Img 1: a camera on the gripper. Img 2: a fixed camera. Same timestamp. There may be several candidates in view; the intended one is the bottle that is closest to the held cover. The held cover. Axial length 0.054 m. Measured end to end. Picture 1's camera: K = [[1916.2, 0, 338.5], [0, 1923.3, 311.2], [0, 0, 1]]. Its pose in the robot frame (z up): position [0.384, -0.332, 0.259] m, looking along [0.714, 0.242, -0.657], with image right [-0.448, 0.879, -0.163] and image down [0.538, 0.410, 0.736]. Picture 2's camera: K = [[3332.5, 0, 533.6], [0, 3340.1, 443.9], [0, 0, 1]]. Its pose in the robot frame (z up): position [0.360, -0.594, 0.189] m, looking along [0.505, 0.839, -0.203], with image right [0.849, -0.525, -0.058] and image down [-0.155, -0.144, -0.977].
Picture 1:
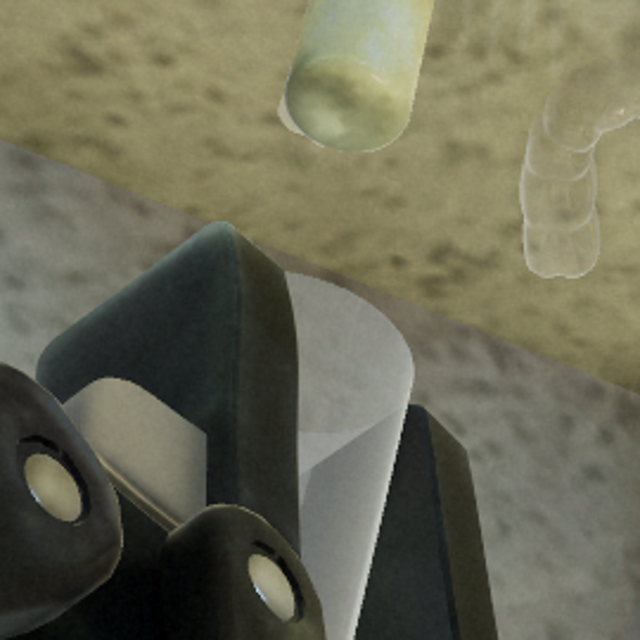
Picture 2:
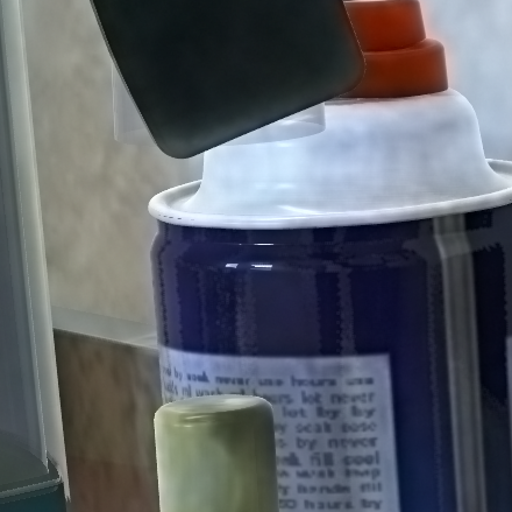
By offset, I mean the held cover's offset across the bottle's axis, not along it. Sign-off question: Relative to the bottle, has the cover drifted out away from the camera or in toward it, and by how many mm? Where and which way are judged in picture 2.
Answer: Out away from the camera, 3 mm
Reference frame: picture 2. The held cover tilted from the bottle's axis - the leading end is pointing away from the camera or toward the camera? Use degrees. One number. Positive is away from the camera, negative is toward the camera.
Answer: 1
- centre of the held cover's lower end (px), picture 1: [292, 355]
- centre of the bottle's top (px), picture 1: [345, 111]
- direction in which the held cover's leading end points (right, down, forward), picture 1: [0.18, -0.74, 0.65]
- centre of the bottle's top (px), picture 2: [212, 403]
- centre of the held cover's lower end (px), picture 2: [220, 133]
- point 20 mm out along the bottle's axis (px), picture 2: [197, 205]
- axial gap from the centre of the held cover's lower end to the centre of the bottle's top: 2.7 cm
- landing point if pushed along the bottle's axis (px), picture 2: [240, 395]
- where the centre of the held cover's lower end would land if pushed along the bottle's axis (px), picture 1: [342, 144]
